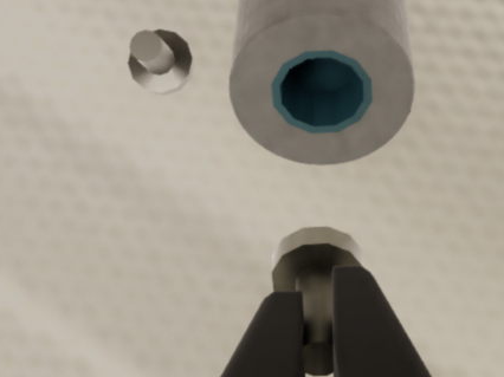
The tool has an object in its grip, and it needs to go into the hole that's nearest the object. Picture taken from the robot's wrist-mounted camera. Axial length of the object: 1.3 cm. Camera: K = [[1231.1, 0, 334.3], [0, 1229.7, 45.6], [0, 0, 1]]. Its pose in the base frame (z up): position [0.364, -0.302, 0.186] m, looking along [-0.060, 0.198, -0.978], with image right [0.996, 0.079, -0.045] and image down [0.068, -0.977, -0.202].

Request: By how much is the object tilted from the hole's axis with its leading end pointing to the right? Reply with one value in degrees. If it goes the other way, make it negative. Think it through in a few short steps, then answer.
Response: Leading end at (318, 261)
10 mm back along its center line: (318, 335)
If it were straight, that would be at (317, 336)
The difference has a component of 1.4 px to the right
At about 10.9 px/mm, that's 1.4 / 10.9 = 0.1 mm
Its back end leans asin(0.1 / 10) = 1° that way, so its leading end points to the left
Answer: -1
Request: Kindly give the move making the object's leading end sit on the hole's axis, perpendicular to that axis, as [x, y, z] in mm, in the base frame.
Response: [0.3, -1.7, -1.7]
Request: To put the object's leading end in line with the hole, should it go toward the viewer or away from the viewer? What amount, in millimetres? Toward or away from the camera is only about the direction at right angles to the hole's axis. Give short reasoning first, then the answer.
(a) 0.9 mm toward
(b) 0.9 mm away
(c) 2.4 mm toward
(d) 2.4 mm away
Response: Leading end at (318, 261), hole at (322, 92)
Gap along the axis ≈ 32.9 mm
Pushed straight in, it lands at (319, 76)
Its miss has a component of 16.6 px toward the viewer
Scale that way ≈ 6.79 px/mm
Offset = 16.6 / 6.79 = 2.4 mm
Answer: d
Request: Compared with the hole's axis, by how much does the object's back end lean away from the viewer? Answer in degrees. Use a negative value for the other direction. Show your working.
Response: If it were straight, the object would be seen about 42° from end-on
It's seen about 42° from end-on
Its back end leans 42 - 42 = 0°
Answer: 0
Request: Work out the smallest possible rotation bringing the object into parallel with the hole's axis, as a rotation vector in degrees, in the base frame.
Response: [1, 0, -1]
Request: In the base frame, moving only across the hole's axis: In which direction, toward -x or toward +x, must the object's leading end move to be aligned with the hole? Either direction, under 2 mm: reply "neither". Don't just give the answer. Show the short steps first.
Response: Move to the right ≈ 0.3 mm, along [1.00, 0.07, -0.06]
Move away from the viewer ≈ 2.4 mm, along [0.01, -0.72, -0.69]
x: 0.3 × 1.0 + 2.4 × 0.01 = 0.3 mm
Answer: neither
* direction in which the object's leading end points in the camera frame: [-0.02, -0.52, 0.85]
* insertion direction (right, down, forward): [0.00, -0.54, 0.84]
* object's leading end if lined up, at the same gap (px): (320, 280)
